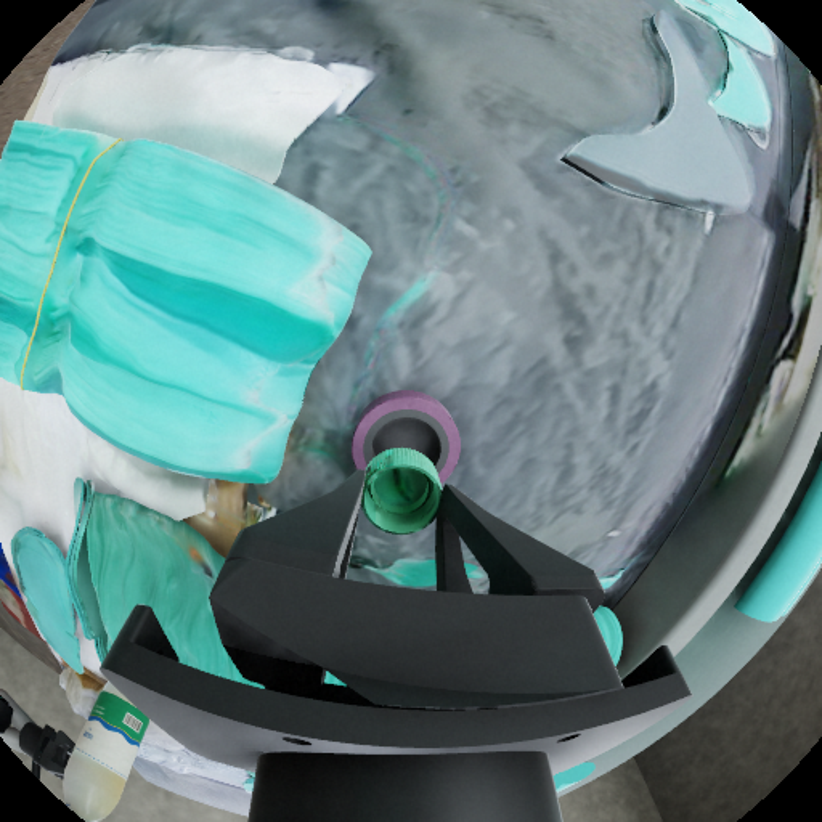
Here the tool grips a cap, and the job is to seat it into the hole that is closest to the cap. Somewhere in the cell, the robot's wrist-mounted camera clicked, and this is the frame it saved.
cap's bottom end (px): [400, 481]
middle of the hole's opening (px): [406, 450]
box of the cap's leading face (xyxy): [362, 446, 437, 514]
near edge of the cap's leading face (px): [396, 446]
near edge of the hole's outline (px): [402, 417]
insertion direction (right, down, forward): [-0.07, -0.30, 0.95]
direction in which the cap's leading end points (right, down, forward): [-0.06, -0.25, 0.97]
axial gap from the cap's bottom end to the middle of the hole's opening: 27.8 mm
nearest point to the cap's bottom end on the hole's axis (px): [410, 477]
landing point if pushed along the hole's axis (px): [398, 454]
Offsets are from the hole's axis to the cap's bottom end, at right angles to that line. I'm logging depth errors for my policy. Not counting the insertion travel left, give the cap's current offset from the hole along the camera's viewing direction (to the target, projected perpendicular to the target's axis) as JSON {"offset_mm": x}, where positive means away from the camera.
{"offset_mm": 1.6}
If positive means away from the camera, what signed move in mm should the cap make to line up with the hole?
-1.6 mm
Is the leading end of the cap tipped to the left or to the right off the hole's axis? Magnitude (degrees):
0 degrees
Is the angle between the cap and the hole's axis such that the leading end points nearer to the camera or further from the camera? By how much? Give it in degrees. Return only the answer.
further, 3 degrees
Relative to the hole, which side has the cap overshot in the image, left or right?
Left
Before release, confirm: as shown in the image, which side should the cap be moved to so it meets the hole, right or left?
Right
